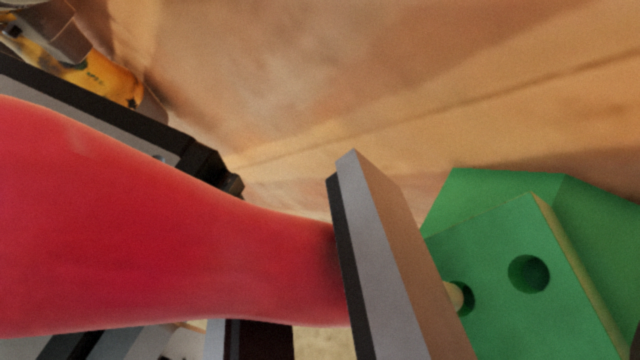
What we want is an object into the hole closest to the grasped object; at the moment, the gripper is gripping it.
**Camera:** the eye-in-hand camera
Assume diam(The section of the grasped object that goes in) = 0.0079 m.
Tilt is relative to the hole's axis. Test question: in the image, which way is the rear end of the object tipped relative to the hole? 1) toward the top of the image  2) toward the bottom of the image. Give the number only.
1
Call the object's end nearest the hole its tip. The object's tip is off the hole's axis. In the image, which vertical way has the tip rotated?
Down
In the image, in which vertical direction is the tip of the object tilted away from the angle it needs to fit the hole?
Down
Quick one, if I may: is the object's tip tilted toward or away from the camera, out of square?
Toward
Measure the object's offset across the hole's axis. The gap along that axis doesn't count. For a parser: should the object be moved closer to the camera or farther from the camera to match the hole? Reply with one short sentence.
It should be moved closer to the camera.
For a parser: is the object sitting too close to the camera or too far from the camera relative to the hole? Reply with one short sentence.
It is too far from the camera.
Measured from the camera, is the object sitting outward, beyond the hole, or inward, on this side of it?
Outward
